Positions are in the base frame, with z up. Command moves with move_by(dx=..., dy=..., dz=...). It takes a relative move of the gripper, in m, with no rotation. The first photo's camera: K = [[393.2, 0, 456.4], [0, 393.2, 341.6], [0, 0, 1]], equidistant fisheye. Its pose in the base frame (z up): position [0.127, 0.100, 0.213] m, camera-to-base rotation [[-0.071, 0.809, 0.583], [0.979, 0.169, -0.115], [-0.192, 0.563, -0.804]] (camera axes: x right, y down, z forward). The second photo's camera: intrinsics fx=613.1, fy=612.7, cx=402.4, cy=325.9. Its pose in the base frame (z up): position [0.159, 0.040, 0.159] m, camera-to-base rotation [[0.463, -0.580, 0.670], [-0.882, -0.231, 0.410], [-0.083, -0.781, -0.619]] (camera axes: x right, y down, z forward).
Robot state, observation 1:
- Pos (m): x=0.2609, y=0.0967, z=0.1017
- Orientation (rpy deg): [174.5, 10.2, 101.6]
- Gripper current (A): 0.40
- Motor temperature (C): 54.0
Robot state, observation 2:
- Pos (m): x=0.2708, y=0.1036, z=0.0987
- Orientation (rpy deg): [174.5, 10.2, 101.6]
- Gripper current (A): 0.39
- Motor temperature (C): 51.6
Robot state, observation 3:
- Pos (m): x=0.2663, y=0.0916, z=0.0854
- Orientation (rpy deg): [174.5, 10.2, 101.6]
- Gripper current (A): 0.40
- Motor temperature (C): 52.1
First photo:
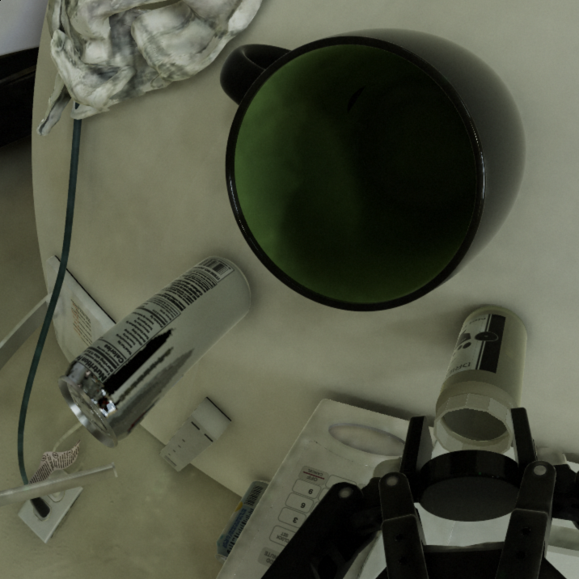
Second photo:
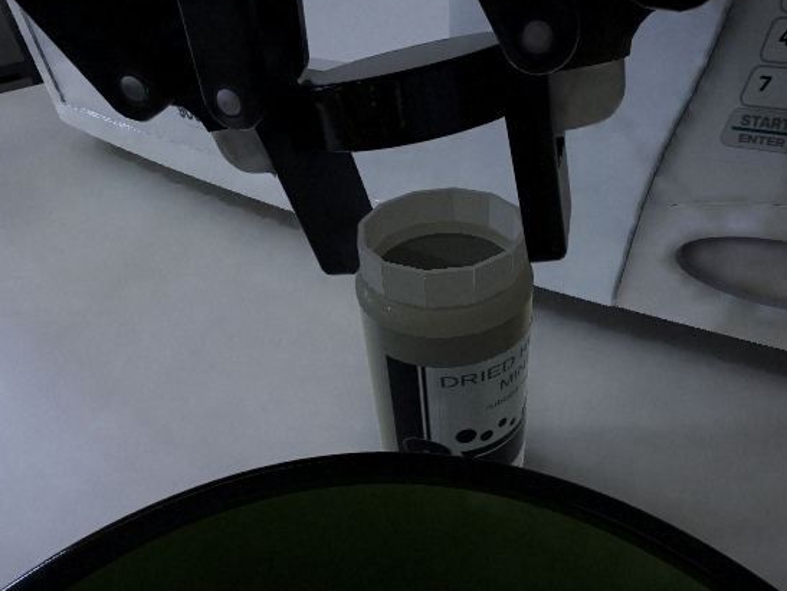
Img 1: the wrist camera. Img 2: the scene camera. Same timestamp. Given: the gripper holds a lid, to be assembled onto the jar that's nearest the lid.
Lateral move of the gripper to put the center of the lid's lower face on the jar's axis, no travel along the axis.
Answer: move_by(dx=0.0000, dy=-0.0033, dz=0.0000)

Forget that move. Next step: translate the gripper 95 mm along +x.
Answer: move_by(dx=0.0950, dy=0.0000, dz=0.0000)
